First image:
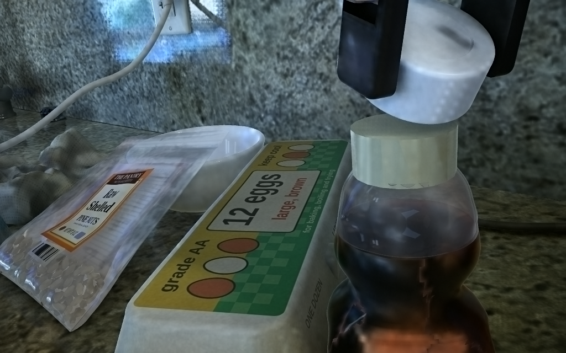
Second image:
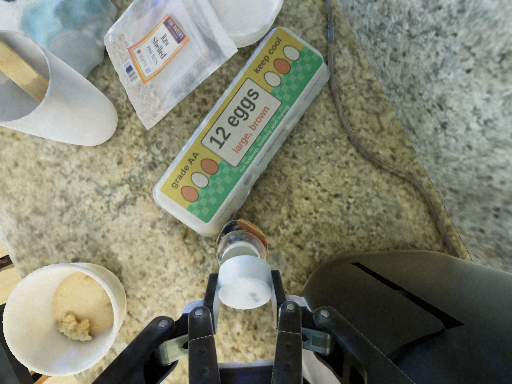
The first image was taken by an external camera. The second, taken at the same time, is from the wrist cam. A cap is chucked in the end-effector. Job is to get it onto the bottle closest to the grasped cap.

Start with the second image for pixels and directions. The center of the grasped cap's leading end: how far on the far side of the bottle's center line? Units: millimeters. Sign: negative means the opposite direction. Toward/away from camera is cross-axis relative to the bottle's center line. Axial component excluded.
-0.3
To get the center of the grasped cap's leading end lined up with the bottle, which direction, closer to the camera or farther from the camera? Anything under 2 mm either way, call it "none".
none
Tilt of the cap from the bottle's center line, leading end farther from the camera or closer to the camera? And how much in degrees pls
Closer, 34°
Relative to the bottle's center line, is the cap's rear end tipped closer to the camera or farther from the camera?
Farther
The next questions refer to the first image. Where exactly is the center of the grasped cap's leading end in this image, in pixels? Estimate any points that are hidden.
(412, 79)
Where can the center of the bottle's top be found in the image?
(402, 124)
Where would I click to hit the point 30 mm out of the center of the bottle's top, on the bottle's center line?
(401, 33)
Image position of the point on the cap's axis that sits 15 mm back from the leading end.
(428, 42)
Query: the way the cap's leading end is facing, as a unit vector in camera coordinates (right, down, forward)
[-0.13, 0.61, 0.78]
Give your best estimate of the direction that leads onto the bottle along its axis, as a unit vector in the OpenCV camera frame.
[0.09, 0.93, 0.35]
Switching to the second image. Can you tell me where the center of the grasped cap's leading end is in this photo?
(245, 272)
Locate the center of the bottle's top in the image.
(240, 266)
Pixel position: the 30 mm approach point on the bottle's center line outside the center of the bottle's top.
(239, 280)
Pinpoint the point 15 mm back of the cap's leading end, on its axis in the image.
(245, 290)
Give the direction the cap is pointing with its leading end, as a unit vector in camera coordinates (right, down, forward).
[-0.04, -0.55, 0.83]
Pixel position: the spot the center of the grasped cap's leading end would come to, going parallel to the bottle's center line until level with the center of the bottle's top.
(245, 266)
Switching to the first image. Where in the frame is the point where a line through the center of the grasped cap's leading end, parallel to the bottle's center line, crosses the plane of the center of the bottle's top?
(412, 122)
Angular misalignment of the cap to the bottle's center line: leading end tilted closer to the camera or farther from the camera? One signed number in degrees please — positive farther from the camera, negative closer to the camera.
29
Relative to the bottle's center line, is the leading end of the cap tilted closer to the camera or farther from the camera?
Farther
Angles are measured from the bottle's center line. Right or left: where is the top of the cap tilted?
right
